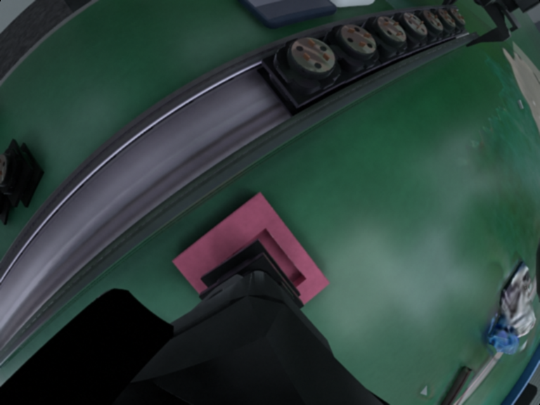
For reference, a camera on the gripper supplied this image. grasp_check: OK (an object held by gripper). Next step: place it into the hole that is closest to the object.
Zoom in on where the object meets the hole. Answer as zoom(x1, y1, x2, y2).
zoom(130, 175, 360, 405)
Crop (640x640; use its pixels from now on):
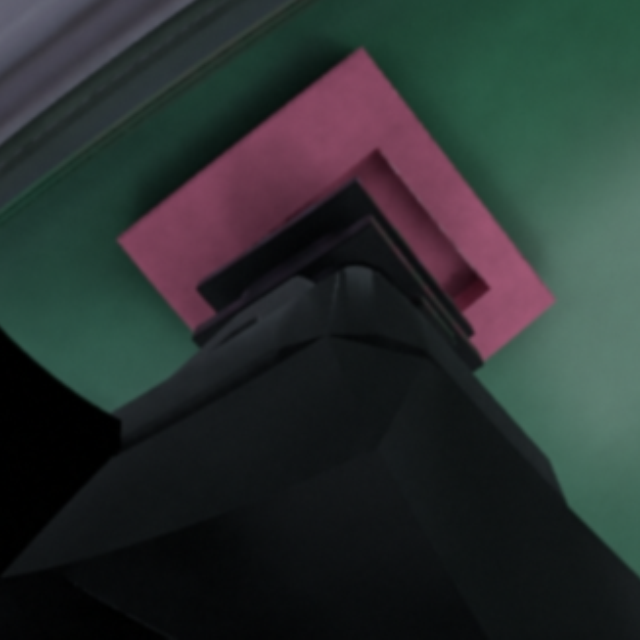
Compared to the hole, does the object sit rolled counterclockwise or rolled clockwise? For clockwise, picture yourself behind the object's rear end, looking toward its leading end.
clockwise
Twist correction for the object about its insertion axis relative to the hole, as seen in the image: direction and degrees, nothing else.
counterclockwise 2°
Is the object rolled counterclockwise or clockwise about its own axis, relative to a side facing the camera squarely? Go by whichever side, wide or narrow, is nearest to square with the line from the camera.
counterclockwise
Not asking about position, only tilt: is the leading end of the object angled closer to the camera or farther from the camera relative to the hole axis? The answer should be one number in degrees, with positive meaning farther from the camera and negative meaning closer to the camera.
-9
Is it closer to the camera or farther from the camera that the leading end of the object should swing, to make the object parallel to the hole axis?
farther
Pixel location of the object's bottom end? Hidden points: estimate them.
[337, 307]
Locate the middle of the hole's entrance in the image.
[367, 276]
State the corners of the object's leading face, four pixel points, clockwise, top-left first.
[197, 281], [356, 174], [472, 325], [323, 416]
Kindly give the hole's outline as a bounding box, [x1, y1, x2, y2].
[235, 146, 491, 393]
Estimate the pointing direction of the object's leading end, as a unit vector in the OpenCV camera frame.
[-0.10, -0.15, 0.98]
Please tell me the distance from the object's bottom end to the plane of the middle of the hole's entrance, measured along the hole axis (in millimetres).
17
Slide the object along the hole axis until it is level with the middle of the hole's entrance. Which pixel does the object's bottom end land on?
[332, 284]
